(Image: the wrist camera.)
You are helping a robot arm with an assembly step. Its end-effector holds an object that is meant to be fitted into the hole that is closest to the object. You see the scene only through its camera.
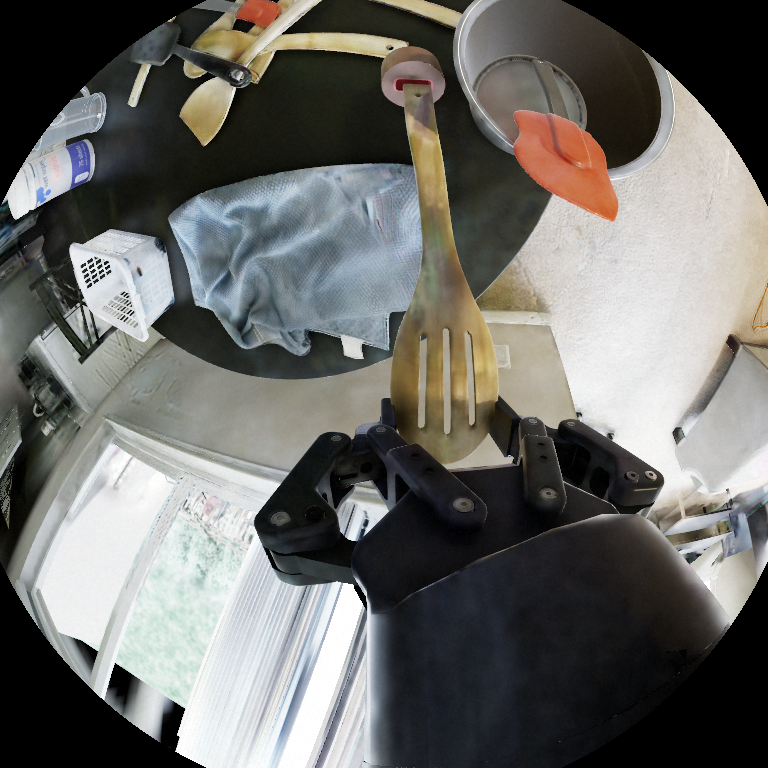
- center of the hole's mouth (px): (413, 85)
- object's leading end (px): (416, 86)
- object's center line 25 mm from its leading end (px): (419, 100)
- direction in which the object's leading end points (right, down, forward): [-0.02, -1.00, -0.01]
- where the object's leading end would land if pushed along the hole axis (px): (416, 85)
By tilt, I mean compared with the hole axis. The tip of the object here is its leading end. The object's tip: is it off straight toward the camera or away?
Toward, by 4°.
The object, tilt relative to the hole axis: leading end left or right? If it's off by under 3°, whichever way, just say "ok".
ok
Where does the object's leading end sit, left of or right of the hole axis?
right
